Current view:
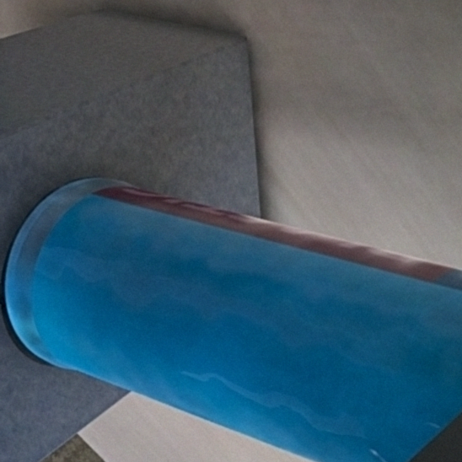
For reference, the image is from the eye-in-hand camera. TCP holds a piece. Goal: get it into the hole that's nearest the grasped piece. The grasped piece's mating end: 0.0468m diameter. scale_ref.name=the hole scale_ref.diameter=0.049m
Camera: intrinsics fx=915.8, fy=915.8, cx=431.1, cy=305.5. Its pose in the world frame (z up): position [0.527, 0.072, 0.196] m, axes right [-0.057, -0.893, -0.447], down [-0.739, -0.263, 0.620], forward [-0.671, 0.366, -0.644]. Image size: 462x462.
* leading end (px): (85, 271)
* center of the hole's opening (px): (81, 273)
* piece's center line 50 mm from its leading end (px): (244, 321)
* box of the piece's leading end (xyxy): [1, 176, 156, 363]
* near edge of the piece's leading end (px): (8, 245)
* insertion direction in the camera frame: [-0.89, -0.26, 0.37]
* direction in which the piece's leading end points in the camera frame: [-0.86, -0.24, 0.45]
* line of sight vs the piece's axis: 43°
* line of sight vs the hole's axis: 48°
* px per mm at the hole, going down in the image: 4.0
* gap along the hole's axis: 6.6 mm
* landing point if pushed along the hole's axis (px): (65, 264)
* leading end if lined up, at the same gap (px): (101, 279)

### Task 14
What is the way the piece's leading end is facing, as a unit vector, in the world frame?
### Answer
[-0.08, 1.00, -0.05]

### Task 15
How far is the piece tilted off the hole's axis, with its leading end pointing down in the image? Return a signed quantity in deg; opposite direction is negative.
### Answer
1

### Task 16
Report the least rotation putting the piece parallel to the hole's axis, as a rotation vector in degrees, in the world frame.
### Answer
[3, 0, -4]

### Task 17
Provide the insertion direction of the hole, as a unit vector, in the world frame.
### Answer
[0.00, 1.00, 0.00]

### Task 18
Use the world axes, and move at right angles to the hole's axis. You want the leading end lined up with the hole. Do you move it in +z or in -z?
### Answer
-z

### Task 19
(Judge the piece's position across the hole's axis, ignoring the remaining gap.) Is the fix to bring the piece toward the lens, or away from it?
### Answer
Away from the lens, 6.1 mm.

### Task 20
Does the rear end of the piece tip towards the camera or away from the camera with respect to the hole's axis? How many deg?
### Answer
towards, 5°
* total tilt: 5°
